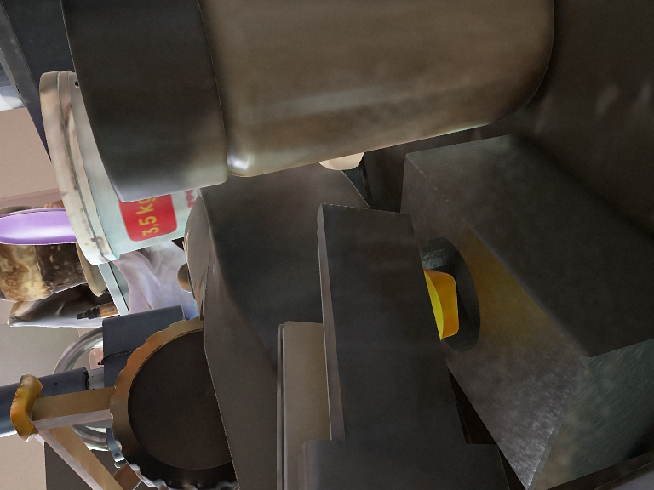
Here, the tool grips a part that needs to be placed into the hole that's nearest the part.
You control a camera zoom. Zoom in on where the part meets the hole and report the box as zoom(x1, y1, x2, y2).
zoom(310, 190, 540, 420)
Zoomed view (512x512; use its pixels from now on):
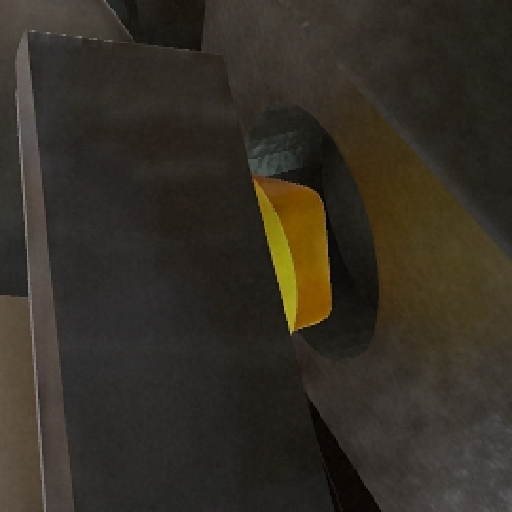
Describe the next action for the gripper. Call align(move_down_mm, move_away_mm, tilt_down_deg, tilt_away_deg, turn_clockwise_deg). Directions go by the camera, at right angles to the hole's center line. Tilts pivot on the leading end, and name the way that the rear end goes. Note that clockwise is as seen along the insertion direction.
align(-0.7, -0.4, -1, 11, 0)
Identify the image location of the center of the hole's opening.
(306, 231)
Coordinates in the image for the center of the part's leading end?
(286, 243)
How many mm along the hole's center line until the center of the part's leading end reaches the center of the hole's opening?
2.5 mm
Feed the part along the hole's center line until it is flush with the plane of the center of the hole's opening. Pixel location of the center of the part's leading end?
(306, 238)
